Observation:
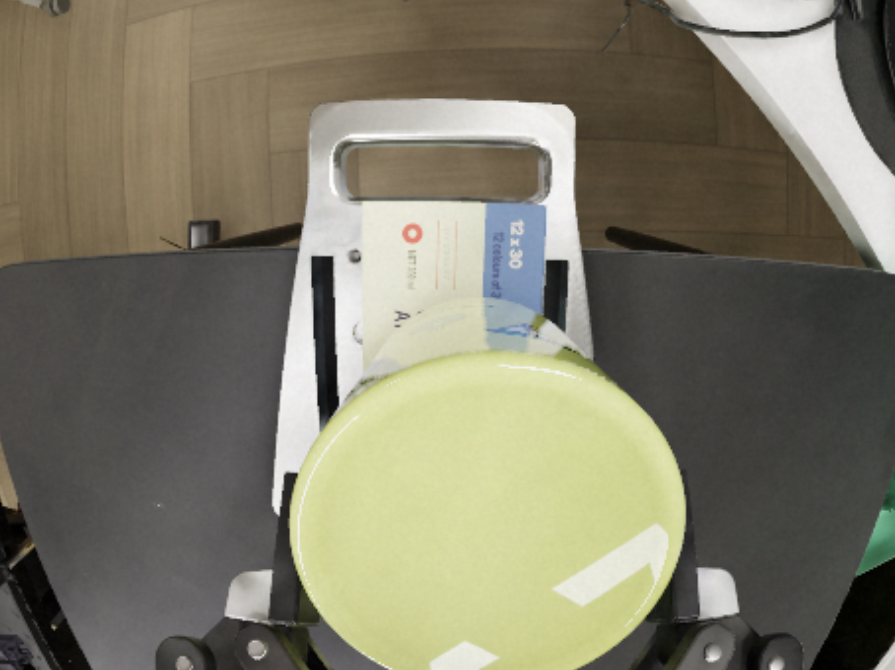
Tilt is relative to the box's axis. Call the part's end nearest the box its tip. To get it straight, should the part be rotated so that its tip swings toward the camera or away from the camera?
Toward the camera
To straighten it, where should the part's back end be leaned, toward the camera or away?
It should be leaned away from the camera.
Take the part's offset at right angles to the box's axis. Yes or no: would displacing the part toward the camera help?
No
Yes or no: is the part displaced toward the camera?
Yes
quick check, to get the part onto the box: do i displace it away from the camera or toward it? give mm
away from the camera, 25.4 mm
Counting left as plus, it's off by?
-11.7 mm
